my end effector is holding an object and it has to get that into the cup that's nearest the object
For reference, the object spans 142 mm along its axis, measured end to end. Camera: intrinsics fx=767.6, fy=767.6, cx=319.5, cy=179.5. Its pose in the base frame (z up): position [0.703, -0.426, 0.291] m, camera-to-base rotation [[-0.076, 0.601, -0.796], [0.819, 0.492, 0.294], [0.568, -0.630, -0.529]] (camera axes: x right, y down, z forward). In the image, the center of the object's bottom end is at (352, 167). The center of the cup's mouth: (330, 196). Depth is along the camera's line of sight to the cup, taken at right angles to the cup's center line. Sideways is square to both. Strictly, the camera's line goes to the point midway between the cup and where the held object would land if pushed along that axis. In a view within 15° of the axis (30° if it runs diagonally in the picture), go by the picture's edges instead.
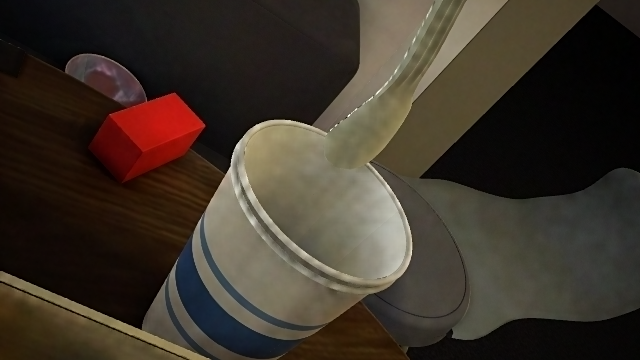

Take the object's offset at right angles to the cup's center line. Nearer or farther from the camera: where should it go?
farther
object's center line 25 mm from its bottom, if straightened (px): (390, 126)
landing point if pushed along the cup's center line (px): (324, 197)
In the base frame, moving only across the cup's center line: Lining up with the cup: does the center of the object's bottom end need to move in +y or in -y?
+y
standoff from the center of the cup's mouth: 19.5 mm
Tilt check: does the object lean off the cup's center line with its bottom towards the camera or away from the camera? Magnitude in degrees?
22 degrees away
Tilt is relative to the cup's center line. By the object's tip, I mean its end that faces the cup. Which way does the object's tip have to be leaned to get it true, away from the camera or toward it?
Toward
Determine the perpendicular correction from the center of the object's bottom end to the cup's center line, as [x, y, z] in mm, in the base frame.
[-3.0, 2.5, 0.0]
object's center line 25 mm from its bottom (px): (374, 131)
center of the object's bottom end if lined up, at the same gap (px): (357, 166)
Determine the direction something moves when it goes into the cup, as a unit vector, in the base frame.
[0.00, 0.00, -1.00]
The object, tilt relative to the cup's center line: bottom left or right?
right
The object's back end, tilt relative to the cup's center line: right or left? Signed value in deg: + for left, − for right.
+7
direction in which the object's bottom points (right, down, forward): [-0.29, 0.53, 0.80]
